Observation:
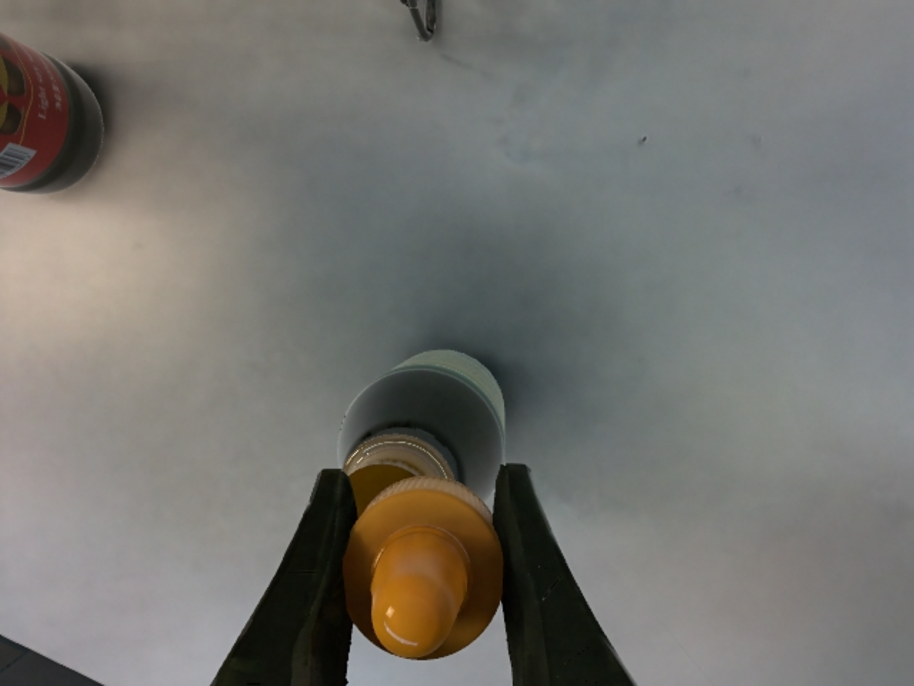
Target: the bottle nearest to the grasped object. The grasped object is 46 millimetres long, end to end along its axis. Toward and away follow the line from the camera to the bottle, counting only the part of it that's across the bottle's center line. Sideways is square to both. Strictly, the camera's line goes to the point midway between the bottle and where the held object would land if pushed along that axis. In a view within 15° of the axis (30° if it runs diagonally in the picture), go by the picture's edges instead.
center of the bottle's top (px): (383, 517)
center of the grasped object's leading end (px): (427, 551)
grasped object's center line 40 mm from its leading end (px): (413, 611)
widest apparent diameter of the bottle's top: 111 px
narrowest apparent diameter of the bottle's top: 105 px
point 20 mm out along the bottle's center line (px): (364, 551)
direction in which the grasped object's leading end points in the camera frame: [0.01, 0.10, 0.99]
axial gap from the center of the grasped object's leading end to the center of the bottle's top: 14.4 mm
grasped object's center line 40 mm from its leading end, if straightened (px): (395, 657)
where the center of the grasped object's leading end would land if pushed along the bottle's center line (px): (434, 527)
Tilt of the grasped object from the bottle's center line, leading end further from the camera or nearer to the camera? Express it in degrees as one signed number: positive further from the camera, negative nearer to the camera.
10.3
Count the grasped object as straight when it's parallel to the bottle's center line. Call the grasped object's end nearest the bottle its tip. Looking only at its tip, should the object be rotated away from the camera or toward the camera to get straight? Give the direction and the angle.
Toward the camera, 10.3°
